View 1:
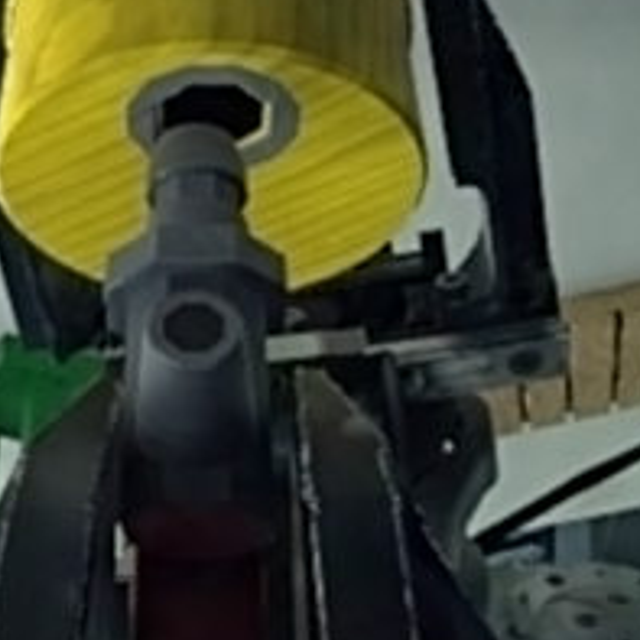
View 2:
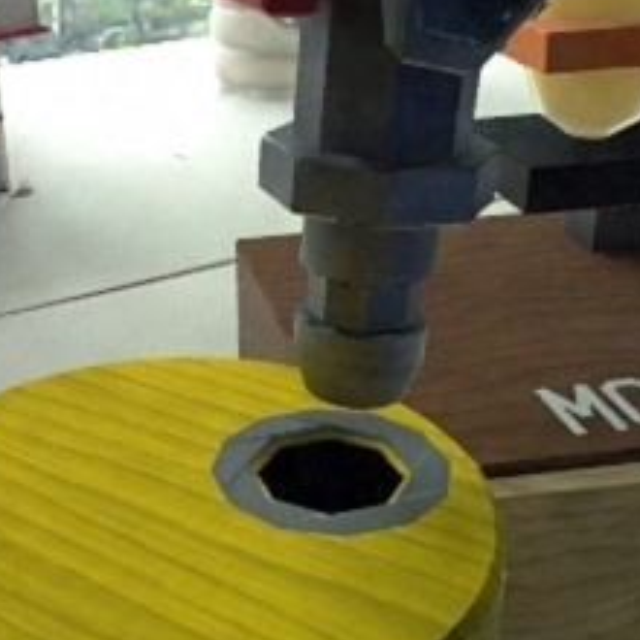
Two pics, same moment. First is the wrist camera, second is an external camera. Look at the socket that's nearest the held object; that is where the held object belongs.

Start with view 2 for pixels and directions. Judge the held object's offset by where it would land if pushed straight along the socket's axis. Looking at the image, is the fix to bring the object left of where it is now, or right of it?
The fix is to bring it left.
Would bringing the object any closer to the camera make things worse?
No
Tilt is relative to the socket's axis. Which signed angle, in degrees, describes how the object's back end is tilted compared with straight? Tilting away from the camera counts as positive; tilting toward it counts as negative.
+2°
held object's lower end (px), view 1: (197, 148)
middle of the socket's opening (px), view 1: (212, 121)
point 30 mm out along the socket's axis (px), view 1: (216, 328)
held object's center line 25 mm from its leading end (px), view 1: (196, 320)
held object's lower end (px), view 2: (353, 388)
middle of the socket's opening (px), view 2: (330, 466)
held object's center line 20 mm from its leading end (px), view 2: (375, 184)
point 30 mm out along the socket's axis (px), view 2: (335, 162)
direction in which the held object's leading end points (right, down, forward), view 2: [-0.02, 0.92, 0.39]
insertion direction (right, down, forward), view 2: [0.06, 0.91, 0.42]
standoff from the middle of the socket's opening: 7 mm
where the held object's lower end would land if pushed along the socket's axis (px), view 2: (351, 450)
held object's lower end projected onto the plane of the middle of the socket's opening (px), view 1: (196, 105)
